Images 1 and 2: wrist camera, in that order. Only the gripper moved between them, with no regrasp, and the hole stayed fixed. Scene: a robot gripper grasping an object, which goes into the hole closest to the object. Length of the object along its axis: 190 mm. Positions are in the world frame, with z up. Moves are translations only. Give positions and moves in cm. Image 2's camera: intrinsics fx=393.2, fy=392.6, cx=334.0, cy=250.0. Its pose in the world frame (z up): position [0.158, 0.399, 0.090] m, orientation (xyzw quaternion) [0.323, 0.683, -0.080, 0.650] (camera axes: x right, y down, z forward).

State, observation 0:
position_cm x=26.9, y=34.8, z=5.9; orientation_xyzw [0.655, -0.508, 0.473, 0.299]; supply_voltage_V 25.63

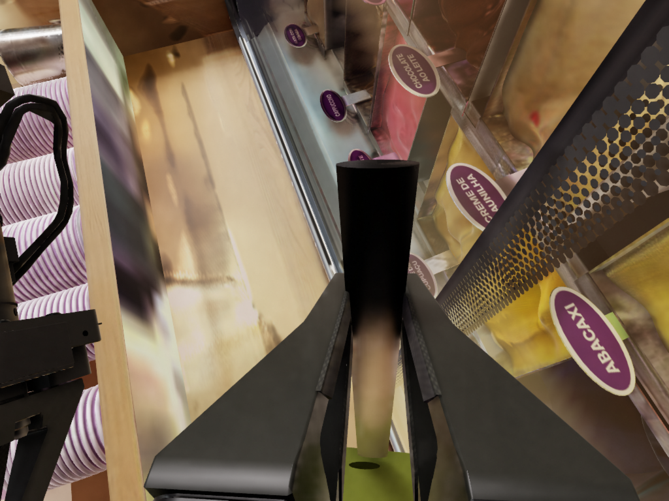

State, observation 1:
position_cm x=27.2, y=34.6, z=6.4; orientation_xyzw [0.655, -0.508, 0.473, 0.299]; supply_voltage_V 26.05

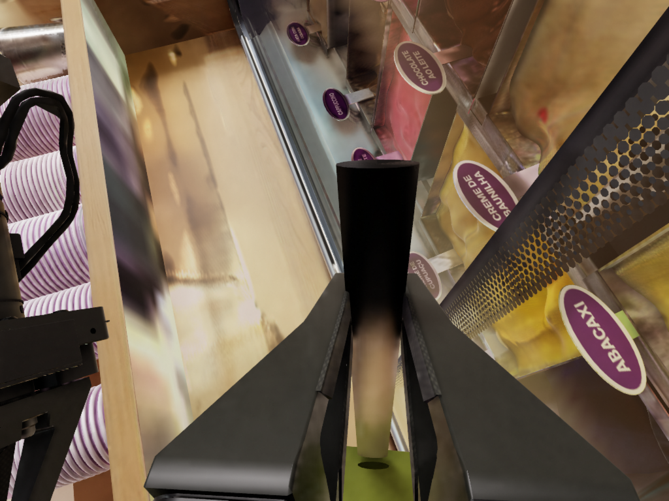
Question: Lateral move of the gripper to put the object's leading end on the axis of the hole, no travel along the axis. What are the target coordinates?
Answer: x=27.2, y=35.0, z=6.5
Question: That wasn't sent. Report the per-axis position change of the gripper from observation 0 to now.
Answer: x=0.3, y=-0.2, z=0.5
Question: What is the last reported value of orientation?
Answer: [0.655, -0.508, 0.473, 0.299]
